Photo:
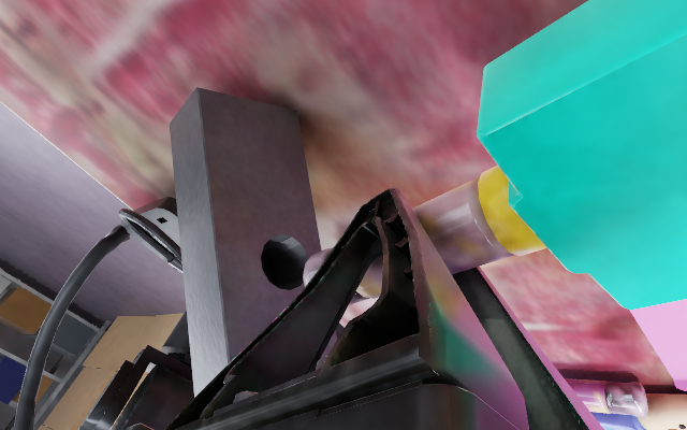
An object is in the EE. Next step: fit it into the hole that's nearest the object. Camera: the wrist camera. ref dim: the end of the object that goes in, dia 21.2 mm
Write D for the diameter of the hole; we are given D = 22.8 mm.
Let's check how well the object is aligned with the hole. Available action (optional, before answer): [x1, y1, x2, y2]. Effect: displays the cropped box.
[220, 110, 540, 430]
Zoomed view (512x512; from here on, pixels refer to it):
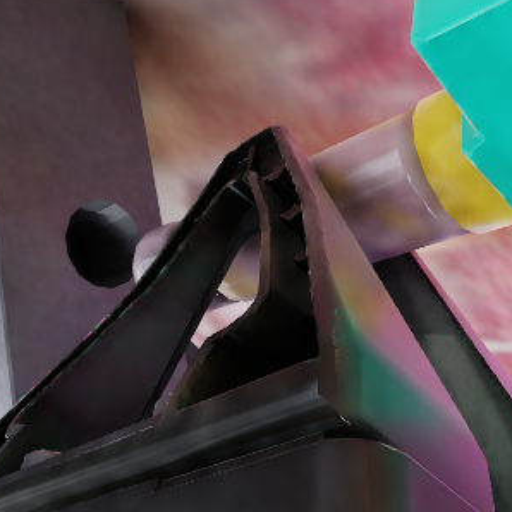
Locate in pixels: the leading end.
(167, 276)
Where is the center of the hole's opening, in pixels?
(105, 243)
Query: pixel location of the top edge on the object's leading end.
(150, 231)
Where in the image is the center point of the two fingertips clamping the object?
(310, 187)
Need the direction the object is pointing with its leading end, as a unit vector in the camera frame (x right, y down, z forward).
[-0.66, 0.35, 0.66]
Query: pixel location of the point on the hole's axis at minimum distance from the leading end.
(168, 218)
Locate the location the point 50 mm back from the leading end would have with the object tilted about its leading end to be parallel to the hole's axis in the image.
(355, 220)
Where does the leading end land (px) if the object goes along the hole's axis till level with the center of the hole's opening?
(102, 295)
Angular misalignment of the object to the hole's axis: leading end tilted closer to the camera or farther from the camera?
closer
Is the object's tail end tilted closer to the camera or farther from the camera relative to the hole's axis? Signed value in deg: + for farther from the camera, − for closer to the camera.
3
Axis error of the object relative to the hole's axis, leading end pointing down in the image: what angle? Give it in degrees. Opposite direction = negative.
3
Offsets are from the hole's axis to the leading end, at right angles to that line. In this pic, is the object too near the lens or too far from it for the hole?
Too near
